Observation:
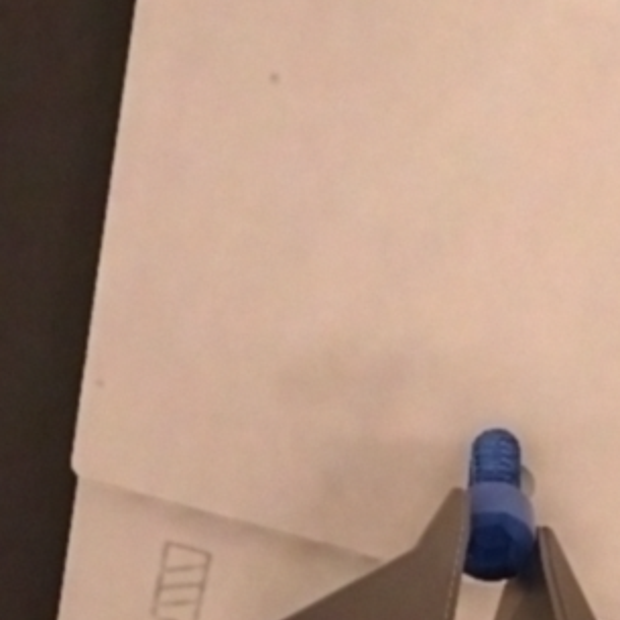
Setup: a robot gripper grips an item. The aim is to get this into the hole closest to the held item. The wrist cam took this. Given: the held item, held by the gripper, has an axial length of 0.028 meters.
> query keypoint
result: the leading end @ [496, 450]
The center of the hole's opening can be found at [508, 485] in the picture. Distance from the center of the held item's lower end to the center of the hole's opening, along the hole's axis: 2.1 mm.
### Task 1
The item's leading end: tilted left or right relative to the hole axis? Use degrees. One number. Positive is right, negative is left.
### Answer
-2
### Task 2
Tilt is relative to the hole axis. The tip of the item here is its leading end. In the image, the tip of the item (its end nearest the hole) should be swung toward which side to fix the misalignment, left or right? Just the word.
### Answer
right
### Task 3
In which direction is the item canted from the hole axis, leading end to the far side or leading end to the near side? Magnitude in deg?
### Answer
far side, 1°
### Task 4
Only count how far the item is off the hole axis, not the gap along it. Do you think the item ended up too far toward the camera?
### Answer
Yes
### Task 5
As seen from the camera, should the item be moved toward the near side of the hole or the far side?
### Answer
far
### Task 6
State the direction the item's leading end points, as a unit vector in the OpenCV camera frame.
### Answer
[0.03, -0.42, 0.90]
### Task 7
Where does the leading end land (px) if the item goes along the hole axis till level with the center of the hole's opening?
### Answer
[497, 443]
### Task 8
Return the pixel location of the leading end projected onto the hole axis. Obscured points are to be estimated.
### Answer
[508, 491]
